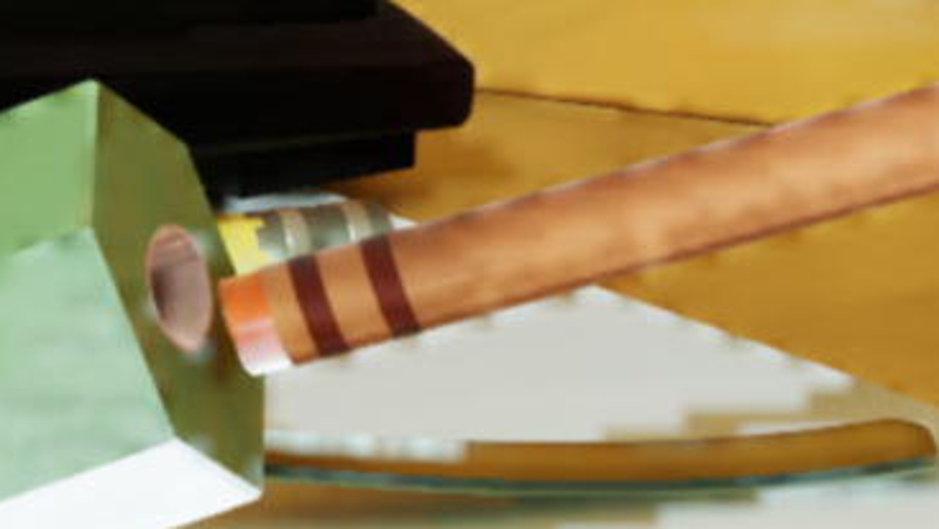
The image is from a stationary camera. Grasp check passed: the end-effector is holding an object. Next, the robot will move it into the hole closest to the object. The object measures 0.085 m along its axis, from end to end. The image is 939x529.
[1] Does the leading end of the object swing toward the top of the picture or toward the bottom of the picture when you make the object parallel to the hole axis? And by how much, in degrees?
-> 4.1 deg down

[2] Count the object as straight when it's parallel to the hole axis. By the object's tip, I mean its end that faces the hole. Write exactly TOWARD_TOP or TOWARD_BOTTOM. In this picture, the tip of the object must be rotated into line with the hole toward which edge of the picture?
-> TOWARD_BOTTOM

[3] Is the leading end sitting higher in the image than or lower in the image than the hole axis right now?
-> Lower

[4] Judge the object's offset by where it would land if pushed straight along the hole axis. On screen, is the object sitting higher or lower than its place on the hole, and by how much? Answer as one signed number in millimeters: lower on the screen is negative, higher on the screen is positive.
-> -3.7 mm

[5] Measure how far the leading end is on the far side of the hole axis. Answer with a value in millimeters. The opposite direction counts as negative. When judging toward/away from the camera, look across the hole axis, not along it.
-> +0.9

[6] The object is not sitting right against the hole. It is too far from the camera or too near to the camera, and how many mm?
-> Too far from the camera, by 0.9 mm.

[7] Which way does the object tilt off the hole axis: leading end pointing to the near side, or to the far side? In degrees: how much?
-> 15.1 deg to the near side

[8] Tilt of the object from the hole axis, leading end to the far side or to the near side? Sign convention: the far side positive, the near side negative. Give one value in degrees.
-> -15.1
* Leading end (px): (230, 329)
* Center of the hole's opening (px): (180, 287)
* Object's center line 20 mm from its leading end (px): (519, 250)
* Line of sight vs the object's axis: 87.8 deg
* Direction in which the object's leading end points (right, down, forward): [-0.96, 0.26, -0.01]
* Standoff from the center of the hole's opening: 2.0 mm
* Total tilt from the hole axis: 15.6 deg
